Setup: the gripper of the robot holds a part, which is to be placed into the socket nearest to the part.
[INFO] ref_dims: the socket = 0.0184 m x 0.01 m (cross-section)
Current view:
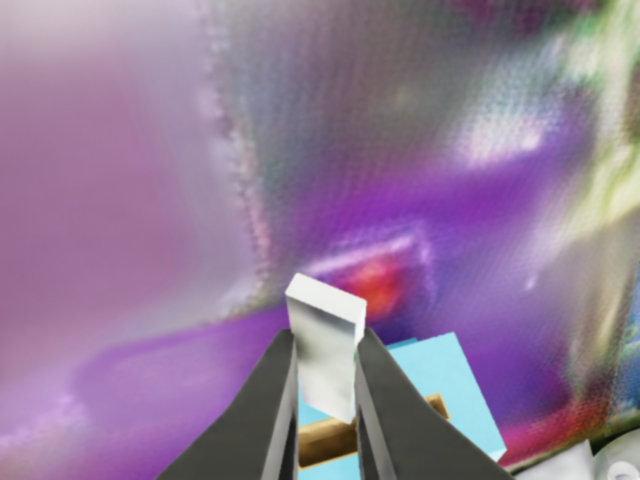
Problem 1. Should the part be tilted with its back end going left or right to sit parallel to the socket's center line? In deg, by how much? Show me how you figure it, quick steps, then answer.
Leading end at (329, 404)
50 mm back along its center line: (326, 311)
If it were straight, that would be at (322, 307)
The difference has a component of 4.3 px right
At about 5.81 px/mm, that's 4.3 / 5.81 = 0.7 mm
Its back end leans asin(0.7 / 50) = 1° that way, so its leading end points left
Answer: left, 1 deg

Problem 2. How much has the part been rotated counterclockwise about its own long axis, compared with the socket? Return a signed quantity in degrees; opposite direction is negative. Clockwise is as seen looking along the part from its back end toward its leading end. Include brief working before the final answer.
Across its leading end, its midline runs from (305, 393) to (354, 416)
Matched to the socket, that would run from (303, 412) to (355, 397)
So it's rolled about 41° clockwise
Answer: -41

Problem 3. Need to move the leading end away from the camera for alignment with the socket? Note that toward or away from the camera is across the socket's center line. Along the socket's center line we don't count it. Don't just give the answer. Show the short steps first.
Leading end at (329, 404), socket at (328, 439)
Gap along the axis ≈ 17.7 mm
Pushed straight in, it lands at (331, 426)
Its miss has a component of 12.6 px away from the camera
Scale that way ≈ 3.8 px/mm
Offset = 12.6 / 3.8 = 3.3 mm
Answer: no

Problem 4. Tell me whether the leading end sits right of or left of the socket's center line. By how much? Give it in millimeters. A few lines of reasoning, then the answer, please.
Leading end at (329, 404), socket at (328, 439)
Gap along the axis ≈ 17.7 mm
Pushed straight in, it lands at (331, 426)
Its miss has a component of 3.3 px right
Scale that way ≈ 3.76 px/mm
Offset = 3.3 / 3.76 = 0.9 mm
Answer: right, 0.9 mm

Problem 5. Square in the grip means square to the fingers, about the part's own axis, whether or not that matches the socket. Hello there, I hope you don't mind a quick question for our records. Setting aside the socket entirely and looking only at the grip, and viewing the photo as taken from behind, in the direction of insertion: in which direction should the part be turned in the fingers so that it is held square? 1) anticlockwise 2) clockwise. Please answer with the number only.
1

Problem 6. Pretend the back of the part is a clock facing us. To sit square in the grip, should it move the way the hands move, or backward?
It should move backward, 27°.

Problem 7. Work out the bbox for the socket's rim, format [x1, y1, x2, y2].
[290, 412, 367, 468]

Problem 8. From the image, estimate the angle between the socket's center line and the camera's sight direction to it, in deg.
16 deg

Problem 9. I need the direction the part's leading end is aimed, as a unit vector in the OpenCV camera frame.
[0.02, 0.56, 0.83]

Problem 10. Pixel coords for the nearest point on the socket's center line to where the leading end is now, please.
(326, 418)

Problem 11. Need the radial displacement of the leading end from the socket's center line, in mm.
3.4 mm
